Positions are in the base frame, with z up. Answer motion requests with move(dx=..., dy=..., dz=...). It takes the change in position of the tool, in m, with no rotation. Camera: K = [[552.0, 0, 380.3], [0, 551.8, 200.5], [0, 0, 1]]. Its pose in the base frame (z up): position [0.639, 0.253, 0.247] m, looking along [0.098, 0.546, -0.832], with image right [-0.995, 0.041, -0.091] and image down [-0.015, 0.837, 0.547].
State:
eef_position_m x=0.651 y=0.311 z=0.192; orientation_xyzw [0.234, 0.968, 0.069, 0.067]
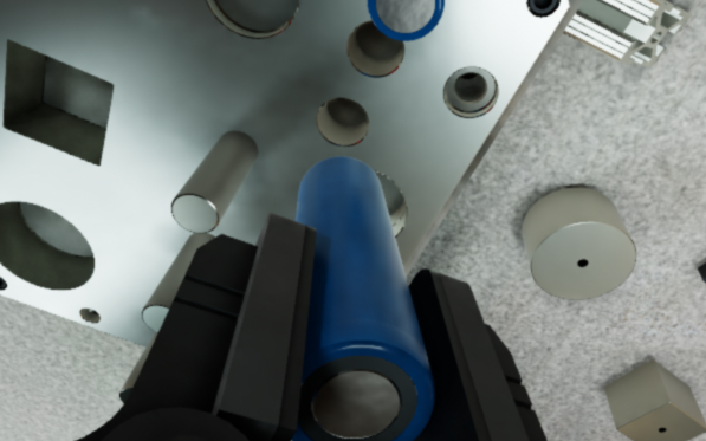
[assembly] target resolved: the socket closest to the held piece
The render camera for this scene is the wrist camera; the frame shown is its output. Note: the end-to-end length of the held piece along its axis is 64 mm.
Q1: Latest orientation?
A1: [0.234, 0.968, 0.069, 0.067]
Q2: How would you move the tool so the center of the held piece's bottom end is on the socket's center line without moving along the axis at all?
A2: move(dx=0.000, dy=-0.006, dz=0.000)
